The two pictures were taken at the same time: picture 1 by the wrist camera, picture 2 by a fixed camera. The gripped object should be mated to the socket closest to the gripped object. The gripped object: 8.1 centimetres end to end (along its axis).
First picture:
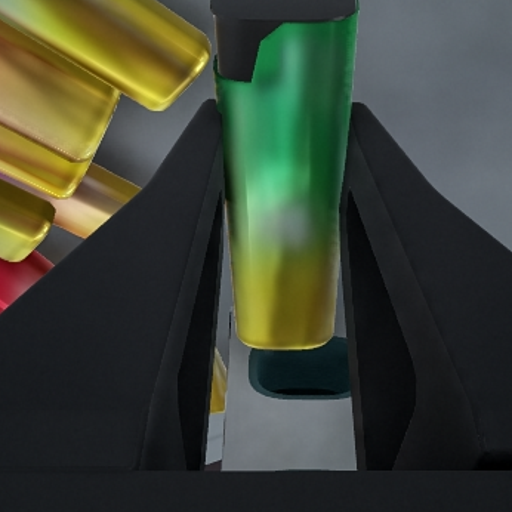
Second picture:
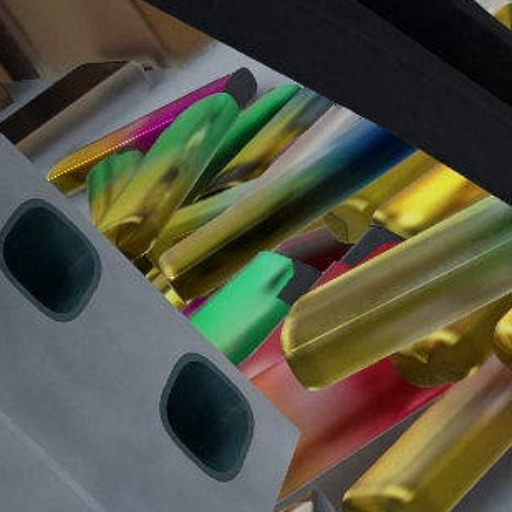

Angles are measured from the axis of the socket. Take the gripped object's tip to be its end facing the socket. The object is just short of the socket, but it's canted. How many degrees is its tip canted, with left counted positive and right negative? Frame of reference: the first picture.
-2°
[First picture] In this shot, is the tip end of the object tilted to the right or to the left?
It's tilted to the right.
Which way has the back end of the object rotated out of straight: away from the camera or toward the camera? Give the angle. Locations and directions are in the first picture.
Away from the camera, 12°
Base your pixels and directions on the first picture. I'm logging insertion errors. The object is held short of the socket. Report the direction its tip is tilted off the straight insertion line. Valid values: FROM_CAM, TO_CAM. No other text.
TO_CAM
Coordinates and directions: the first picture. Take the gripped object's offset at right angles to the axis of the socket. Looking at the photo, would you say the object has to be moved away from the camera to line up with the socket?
No
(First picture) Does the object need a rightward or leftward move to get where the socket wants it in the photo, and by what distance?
Rightward, 6 mm
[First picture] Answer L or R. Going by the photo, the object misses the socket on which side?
L
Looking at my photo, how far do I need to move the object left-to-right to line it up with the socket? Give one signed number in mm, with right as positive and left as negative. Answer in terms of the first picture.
+6 mm
